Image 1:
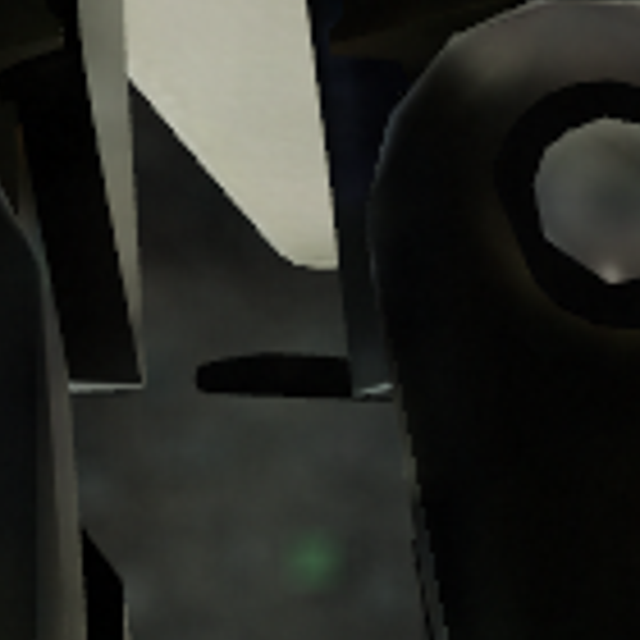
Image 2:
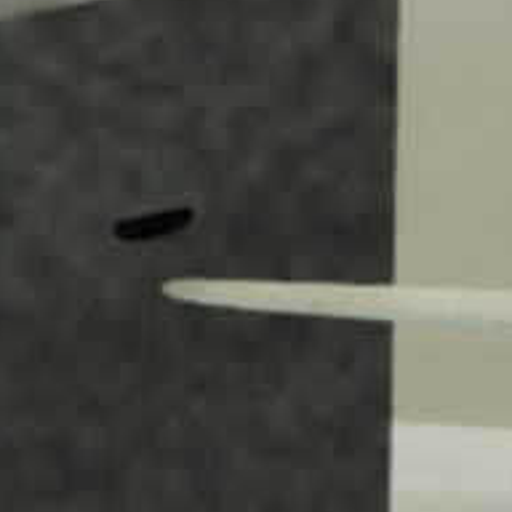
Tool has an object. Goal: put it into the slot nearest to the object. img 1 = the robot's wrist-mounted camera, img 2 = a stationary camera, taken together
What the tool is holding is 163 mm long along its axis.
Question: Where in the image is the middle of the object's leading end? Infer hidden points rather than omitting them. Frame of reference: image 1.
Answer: (331, 264)
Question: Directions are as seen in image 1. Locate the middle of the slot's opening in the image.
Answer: (297, 375)
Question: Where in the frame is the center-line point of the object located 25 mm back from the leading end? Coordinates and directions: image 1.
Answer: (296, 62)
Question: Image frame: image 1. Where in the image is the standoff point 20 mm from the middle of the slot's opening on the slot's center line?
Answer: (344, 220)
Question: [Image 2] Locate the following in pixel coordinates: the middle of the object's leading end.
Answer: (163, 285)
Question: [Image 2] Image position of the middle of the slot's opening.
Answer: (153, 226)
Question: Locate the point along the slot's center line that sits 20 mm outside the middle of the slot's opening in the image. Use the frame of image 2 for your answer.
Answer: (309, 258)
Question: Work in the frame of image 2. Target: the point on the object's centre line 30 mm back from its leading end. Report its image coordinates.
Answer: (435, 319)
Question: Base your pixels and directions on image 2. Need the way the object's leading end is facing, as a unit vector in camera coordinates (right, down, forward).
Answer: [-0.84, -0.11, 0.53]
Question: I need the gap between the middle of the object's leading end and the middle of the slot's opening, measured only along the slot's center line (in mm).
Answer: 3 mm
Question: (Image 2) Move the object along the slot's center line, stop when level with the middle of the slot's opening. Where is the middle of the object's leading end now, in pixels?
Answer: (141, 280)
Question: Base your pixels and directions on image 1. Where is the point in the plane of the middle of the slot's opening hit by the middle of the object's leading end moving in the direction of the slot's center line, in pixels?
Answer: (324, 285)
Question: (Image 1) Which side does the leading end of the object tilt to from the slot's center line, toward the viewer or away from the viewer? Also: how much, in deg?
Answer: Away, 4°
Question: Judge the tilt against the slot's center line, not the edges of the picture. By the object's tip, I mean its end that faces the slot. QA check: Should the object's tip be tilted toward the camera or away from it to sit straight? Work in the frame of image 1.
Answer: The tip should be tilted 4° toward the camera.
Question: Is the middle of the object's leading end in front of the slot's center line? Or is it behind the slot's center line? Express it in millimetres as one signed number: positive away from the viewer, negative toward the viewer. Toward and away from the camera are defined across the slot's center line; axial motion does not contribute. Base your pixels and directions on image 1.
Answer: 5
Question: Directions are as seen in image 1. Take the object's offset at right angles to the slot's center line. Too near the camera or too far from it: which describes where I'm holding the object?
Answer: Too far from it.
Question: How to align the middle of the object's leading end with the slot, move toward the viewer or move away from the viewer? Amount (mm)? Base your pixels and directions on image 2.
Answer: 0 mm
